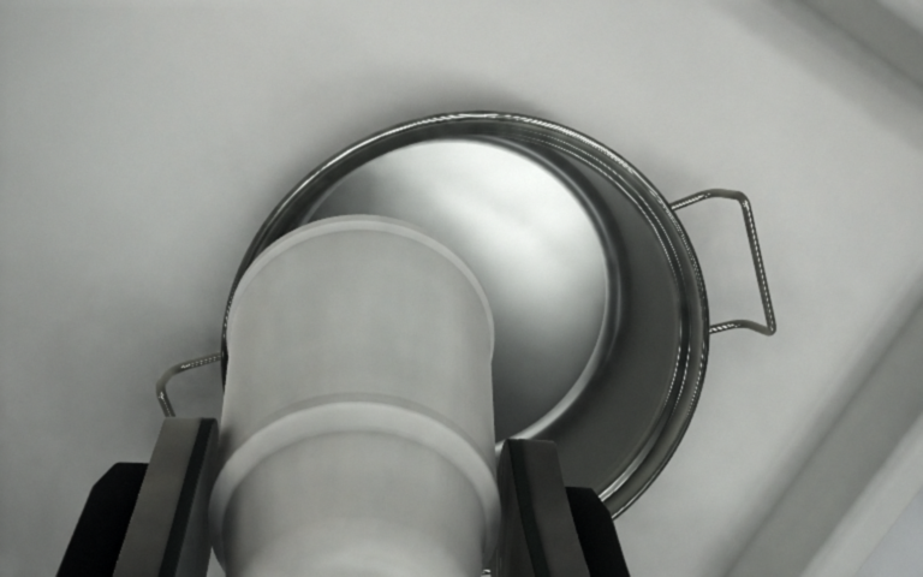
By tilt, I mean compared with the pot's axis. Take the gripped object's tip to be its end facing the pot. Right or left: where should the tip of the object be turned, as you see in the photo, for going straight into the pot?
left
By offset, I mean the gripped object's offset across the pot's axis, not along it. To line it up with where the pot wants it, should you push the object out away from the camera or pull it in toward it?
Push out
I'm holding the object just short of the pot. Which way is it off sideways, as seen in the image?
Left.
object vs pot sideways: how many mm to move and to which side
18 mm, right
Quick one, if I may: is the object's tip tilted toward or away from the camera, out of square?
Toward
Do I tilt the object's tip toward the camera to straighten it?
No.
